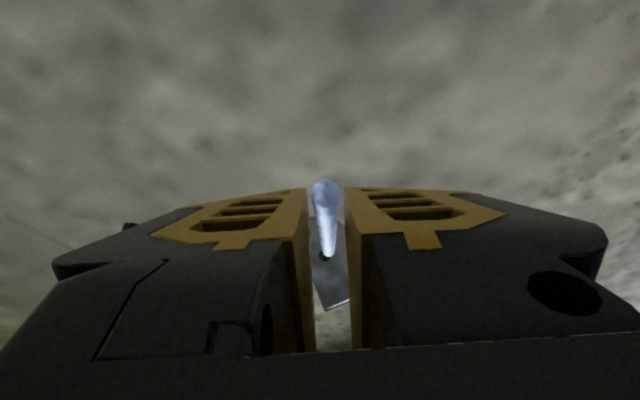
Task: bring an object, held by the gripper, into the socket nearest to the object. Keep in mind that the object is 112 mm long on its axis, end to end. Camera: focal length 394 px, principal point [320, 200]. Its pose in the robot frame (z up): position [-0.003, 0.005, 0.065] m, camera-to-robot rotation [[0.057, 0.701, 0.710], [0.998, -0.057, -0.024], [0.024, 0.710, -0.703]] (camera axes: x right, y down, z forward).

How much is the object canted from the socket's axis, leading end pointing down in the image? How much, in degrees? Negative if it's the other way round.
-3
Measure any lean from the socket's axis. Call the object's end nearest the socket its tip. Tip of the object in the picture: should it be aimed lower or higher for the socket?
lower
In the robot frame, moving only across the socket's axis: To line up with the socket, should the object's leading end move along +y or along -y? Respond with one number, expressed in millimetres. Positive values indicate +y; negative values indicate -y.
-3
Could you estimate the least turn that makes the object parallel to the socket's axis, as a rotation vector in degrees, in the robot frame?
[0, -3, 0]
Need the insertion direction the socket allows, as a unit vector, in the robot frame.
[0.88, 0.00, -0.47]
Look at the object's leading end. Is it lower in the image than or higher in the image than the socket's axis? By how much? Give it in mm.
lower, 3 mm
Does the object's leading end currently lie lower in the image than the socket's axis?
yes
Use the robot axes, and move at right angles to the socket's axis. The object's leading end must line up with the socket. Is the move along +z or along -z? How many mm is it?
-z, 2 mm
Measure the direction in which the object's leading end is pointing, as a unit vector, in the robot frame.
[0.86, -0.01, -0.52]
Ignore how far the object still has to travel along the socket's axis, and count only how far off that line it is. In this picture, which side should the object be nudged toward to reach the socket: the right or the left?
It should be nudged toward the left.
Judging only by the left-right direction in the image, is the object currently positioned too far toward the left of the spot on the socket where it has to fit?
No
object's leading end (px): [328, 250]
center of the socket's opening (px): [324, 255]
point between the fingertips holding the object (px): [326, 213]
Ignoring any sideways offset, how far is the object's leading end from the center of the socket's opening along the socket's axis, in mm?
Hard to tell from nearly end-on: probably 14 to 38 mm. A look from the side would settle it.
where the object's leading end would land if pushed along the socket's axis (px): [329, 259]
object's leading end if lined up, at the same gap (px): [322, 245]
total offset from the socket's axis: 4 mm
